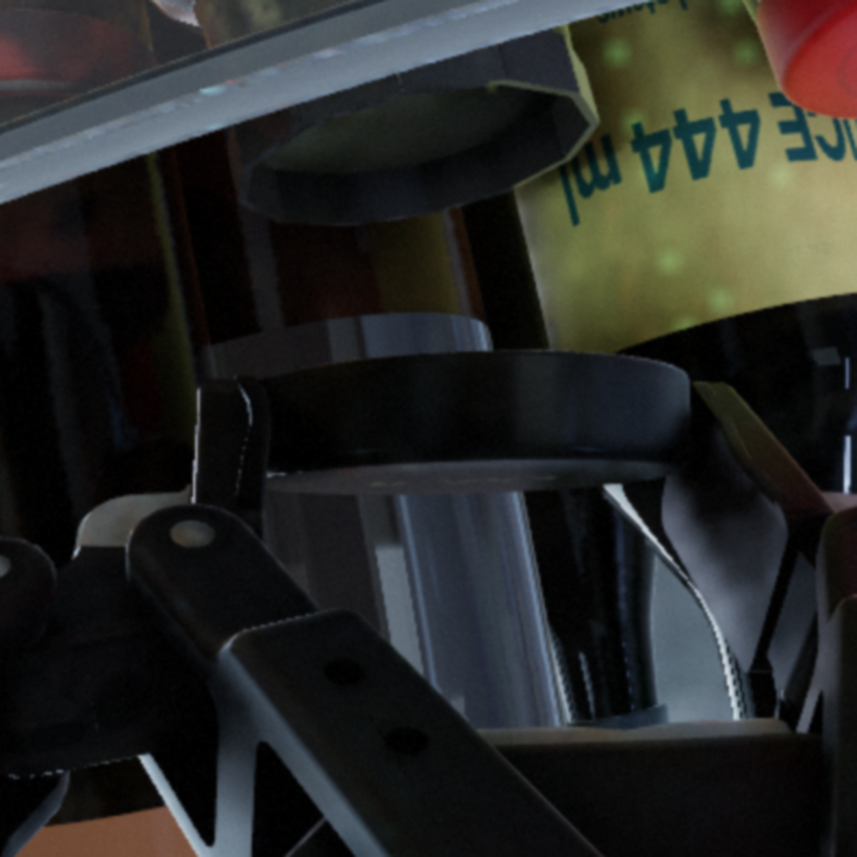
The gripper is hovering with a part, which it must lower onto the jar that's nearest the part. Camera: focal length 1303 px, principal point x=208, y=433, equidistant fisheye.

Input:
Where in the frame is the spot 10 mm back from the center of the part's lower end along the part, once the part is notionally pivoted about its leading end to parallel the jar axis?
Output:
x=478, y=463
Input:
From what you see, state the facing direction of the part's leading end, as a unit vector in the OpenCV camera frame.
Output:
[-0.01, -0.99, 0.11]
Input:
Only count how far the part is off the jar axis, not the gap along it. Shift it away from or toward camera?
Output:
Away
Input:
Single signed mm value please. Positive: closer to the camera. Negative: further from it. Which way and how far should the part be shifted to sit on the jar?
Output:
-5
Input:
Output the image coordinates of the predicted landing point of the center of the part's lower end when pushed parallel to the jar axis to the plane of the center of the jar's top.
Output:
x=414, y=150
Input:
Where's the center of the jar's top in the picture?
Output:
x=418, y=163
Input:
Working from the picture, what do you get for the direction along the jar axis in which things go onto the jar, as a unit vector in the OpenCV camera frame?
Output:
[-0.16, -0.97, 0.16]
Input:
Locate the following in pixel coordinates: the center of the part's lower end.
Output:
x=464, y=388
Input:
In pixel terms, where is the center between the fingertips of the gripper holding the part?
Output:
x=459, y=439
